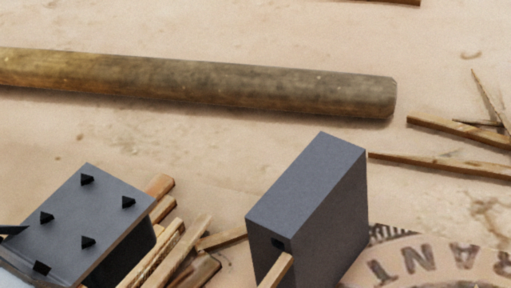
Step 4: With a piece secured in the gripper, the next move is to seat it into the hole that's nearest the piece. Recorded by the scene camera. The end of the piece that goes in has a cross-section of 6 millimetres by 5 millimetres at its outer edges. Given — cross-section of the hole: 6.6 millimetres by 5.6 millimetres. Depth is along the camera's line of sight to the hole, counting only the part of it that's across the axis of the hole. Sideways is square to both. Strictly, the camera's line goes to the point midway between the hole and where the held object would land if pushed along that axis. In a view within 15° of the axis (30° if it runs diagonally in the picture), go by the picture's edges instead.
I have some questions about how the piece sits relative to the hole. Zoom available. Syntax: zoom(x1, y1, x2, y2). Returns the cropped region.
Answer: zoom(240, 188, 340, 288)
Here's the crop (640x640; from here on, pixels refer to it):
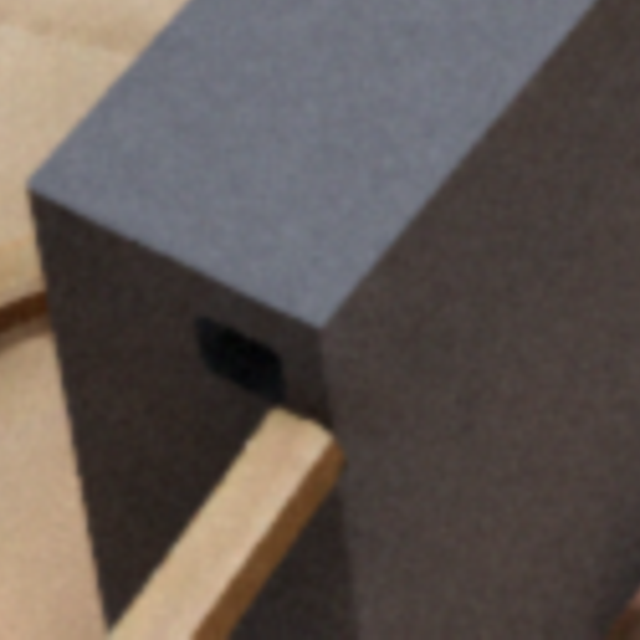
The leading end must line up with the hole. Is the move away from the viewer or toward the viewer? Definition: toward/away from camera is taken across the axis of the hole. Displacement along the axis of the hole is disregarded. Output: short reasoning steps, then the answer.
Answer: Leading end at (310, 436), hole at (240, 360)
Gap along the axis ≈ 2.3 mm
Pushed straight in, it lands at (330, 411)
Its miss has a component of 19.1 px toward the viewer
Scale that way ≈ 7.74 px/mm
Offset = 19.1 / 7.74 = 2.5 mm
Answer: away
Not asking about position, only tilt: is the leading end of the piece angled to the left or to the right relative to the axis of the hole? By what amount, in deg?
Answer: 5 degrees left
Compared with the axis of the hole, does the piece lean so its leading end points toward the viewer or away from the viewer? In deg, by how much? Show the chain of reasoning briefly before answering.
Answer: If it were straight, the piece would be seen about 62° from end-on
It's seen about 73° from end-on
Its tail end leans 73 - 62 = 11° away from the viewer, so its leading end points toward the viewer
Answer: 11 degrees toward
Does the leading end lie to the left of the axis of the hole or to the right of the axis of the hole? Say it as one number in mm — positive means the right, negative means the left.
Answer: +6.3
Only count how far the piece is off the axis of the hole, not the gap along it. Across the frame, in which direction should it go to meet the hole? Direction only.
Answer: left
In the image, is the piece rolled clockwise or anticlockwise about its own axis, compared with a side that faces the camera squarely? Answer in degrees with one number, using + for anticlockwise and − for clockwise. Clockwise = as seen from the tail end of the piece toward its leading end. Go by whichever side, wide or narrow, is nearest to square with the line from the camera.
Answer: +35
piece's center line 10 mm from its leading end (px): (220, 564)
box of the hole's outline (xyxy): [194, 316, 287, 404]
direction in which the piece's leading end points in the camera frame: [0.56, -0.74, 0.37]
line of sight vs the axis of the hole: 61 degrees
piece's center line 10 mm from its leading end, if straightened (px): (217, 548)
